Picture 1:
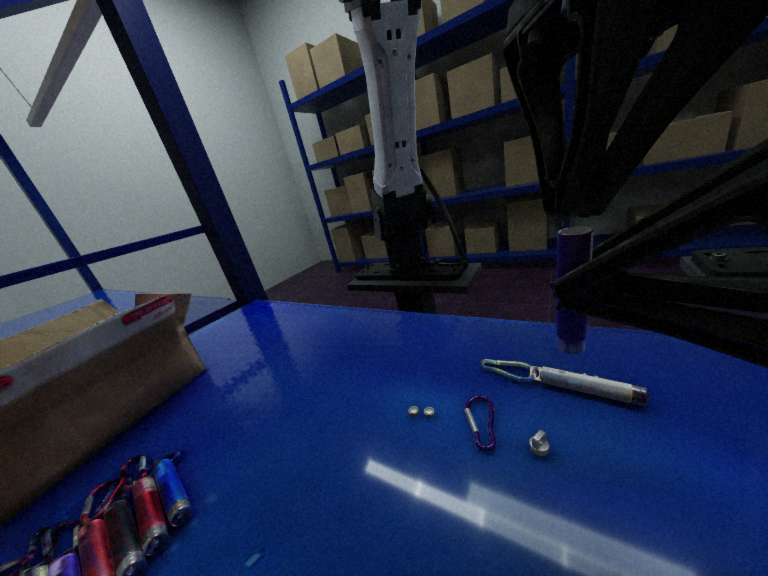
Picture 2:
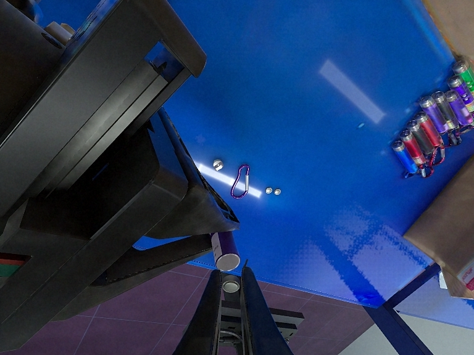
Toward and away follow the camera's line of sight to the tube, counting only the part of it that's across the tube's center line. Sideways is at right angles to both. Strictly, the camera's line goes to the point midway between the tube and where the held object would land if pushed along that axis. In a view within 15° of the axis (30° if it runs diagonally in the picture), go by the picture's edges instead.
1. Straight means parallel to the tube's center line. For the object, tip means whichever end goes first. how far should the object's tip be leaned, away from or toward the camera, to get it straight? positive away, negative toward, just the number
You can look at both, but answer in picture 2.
-6°
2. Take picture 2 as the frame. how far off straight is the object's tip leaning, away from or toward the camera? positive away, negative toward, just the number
+6°
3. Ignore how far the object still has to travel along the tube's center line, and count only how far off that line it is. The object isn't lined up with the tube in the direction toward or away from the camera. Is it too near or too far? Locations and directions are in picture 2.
Too far
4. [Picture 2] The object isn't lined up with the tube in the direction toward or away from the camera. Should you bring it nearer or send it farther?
Nearer
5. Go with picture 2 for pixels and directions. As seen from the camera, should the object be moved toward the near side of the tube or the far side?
near
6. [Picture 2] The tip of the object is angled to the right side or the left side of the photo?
It is angled to the right side.
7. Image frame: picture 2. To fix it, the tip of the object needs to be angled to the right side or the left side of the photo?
It needs to be angled to the left side.
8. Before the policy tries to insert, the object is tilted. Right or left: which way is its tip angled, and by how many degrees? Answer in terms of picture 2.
Right, 11 degrees
